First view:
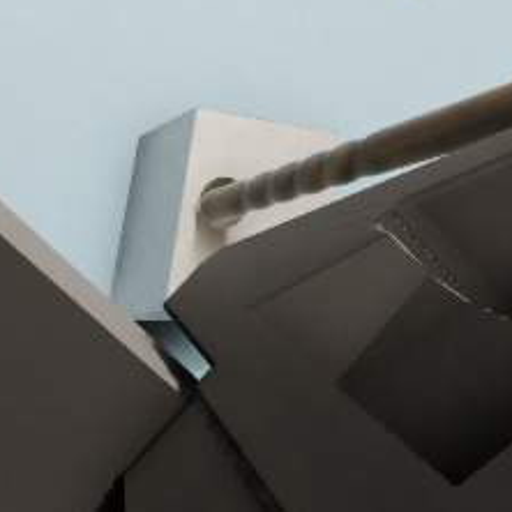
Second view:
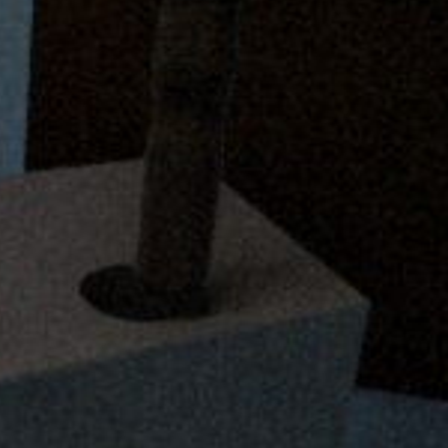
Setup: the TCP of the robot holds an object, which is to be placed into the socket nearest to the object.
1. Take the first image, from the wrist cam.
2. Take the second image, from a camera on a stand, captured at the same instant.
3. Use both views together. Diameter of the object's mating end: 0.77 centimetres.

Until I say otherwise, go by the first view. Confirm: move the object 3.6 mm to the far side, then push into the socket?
Yes. It's already straight, so go ahead.
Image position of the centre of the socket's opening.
[224, 202]
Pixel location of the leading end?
[214, 207]
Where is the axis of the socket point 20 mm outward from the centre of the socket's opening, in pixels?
[264, 188]
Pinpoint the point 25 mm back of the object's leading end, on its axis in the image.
[265, 190]
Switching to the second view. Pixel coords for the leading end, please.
[170, 284]
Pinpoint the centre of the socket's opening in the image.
[139, 292]
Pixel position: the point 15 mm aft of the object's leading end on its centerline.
[184, 153]
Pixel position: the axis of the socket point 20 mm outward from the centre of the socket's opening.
[153, 117]
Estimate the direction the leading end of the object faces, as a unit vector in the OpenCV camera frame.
[-0.22, 0.81, 0.54]
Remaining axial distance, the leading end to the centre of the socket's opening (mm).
2.4 mm
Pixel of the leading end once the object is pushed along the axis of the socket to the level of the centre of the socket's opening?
[168, 304]
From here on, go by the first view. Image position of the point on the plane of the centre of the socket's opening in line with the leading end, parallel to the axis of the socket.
[209, 208]
